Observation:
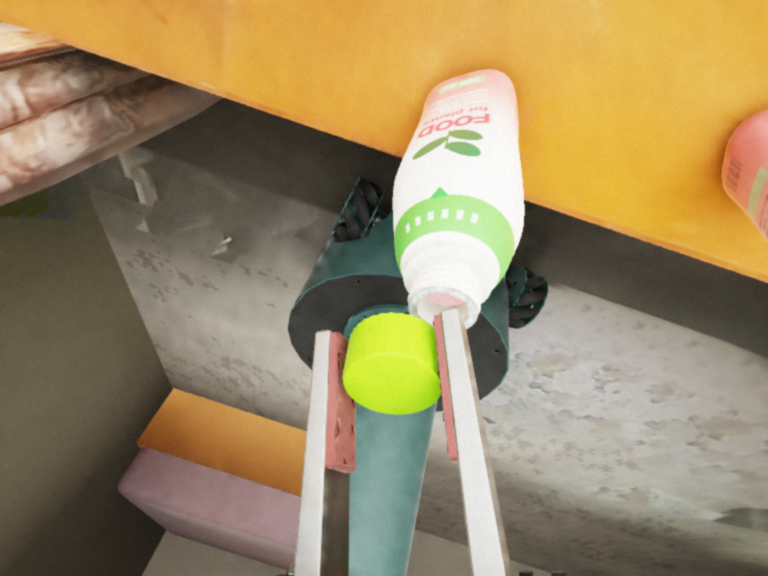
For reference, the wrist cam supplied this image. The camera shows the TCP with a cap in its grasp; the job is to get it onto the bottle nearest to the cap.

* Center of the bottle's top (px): (442, 311)
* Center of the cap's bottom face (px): (395, 346)
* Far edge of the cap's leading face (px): (392, 376)
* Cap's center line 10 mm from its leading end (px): (393, 370)
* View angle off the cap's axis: 48.4°
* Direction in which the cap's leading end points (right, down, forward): [0.10, -0.63, 0.77]
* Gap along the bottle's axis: 18.0 mm
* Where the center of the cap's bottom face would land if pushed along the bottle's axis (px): (405, 307)
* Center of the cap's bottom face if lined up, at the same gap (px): (436, 352)
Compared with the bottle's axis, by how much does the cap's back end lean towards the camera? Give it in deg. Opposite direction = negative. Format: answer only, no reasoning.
7.0
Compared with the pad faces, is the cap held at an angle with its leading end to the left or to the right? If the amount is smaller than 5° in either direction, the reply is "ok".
ok
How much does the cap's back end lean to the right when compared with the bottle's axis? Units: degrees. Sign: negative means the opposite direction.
6.8
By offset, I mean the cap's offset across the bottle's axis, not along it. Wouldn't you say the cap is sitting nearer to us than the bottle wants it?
No
